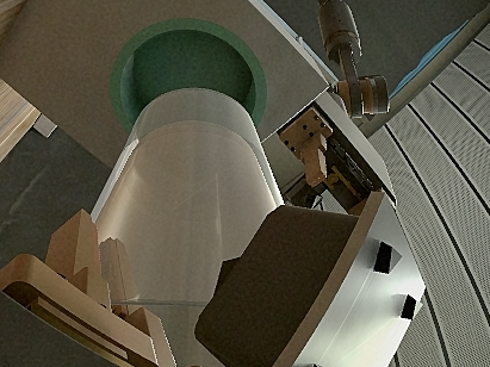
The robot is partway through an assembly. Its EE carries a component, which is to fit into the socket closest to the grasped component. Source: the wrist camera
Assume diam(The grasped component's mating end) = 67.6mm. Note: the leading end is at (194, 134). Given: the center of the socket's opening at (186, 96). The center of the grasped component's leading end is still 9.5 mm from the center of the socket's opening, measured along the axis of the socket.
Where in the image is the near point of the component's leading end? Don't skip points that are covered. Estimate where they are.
(205, 87)
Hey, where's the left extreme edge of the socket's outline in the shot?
(120, 83)
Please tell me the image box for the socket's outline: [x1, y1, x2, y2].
[120, 29, 255, 153]
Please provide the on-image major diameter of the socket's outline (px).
136 px
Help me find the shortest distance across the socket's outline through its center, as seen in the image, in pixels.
123 px
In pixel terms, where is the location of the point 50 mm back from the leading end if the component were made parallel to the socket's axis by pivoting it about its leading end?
(183, 200)
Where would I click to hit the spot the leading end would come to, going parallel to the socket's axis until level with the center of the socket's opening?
(196, 125)
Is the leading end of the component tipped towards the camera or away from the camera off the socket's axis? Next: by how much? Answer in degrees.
Towards, 11 degrees
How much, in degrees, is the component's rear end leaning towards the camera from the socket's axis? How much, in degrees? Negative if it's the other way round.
-11
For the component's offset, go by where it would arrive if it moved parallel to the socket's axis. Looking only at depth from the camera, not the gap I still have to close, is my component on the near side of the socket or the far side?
It's on the far side.
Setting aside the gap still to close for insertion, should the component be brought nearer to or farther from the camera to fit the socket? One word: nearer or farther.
nearer
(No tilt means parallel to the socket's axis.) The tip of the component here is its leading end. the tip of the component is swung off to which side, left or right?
left
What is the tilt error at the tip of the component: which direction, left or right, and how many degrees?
Left, 5°
